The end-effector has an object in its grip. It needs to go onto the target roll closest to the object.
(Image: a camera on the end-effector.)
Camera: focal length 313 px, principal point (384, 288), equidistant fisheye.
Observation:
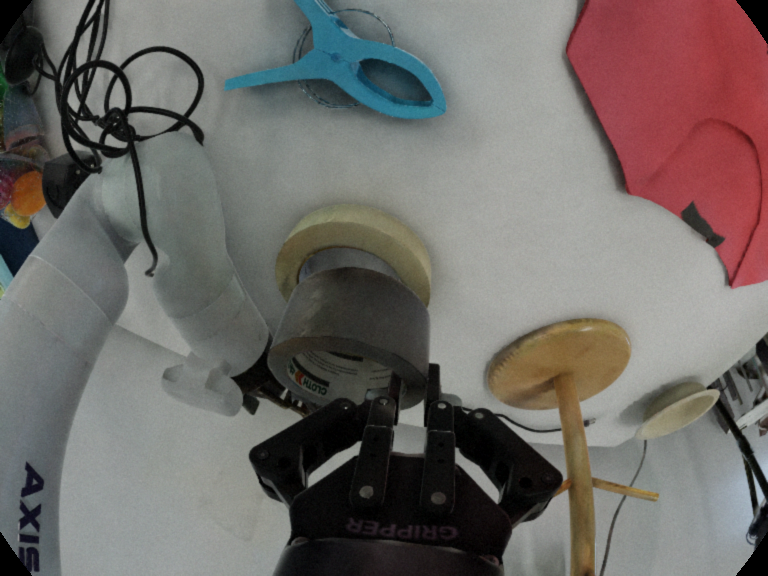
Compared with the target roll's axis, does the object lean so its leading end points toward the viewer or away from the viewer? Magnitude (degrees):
toward, 3 deg

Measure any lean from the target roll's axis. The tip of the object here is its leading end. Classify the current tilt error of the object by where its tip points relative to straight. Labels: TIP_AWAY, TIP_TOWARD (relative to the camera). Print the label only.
TIP_TOWARD

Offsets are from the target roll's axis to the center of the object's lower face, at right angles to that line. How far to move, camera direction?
8.7 mm toward the camera.

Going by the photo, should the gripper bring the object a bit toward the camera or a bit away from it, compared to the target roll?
A bit toward the camera, 8.7 mm.

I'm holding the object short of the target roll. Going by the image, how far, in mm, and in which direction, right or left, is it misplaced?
11.6 mm, right

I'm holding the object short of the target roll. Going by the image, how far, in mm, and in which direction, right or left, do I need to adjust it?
11.6 mm, left

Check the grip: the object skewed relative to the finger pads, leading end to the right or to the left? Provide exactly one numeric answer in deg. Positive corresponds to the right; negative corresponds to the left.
-1

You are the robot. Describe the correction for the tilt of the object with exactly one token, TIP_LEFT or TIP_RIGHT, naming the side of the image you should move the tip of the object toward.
TIP_RIGHT

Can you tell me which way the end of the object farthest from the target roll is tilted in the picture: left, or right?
Right
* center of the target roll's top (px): (349, 291)
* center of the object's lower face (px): (358, 319)
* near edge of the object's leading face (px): (374, 269)
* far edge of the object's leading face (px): (347, 354)
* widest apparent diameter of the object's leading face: 143 px
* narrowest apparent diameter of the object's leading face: 88 px
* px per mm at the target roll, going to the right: 1.4
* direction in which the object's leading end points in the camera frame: [0.12, -0.72, 0.68]
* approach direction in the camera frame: [0.14, -0.67, 0.73]
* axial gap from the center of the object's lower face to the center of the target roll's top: 15.9 mm
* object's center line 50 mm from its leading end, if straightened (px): (343, 380)
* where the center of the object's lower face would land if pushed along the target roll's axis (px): (362, 304)
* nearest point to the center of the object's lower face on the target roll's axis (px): (344, 307)
